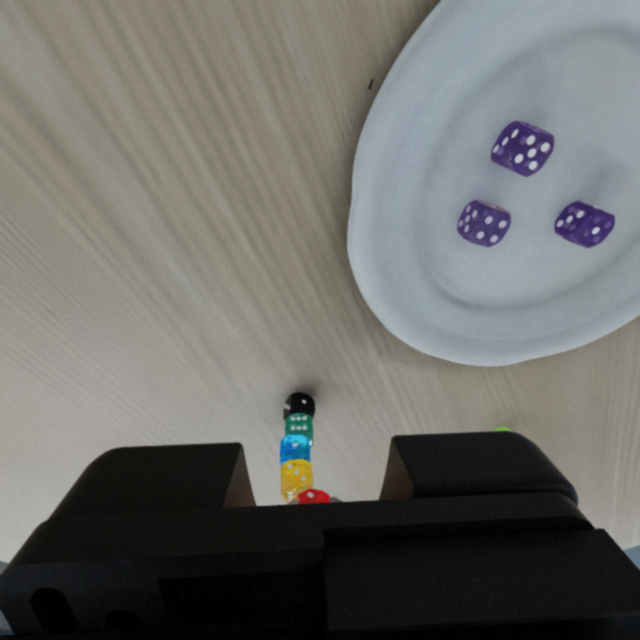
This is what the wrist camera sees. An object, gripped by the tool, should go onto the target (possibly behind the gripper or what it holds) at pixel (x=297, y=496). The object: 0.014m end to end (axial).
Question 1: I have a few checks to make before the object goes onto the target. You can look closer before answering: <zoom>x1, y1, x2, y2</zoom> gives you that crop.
<zoom>270, 450, 380, 560</zoom>
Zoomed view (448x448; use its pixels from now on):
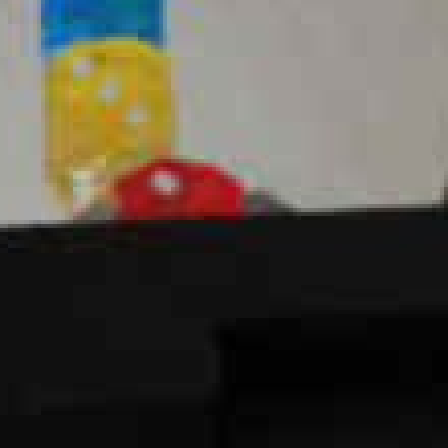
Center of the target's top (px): [111, 190]
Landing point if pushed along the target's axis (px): [172, 184]
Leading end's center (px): [173, 203]
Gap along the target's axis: 2 mm
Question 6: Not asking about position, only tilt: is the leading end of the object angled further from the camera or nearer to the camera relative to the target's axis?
Further
